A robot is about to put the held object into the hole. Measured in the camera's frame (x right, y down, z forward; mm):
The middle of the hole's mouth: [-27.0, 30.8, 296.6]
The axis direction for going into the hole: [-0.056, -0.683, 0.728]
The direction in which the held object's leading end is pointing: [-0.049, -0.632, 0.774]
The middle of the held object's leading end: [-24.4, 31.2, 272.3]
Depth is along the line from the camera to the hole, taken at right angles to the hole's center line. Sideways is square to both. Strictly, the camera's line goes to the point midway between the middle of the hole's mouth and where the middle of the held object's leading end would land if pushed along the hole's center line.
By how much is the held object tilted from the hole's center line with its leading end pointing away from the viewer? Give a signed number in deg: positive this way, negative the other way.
4
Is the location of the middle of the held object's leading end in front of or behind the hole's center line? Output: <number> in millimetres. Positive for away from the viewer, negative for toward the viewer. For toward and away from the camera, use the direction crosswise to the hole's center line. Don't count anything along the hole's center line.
-16.4
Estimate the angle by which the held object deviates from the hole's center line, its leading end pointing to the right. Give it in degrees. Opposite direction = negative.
1
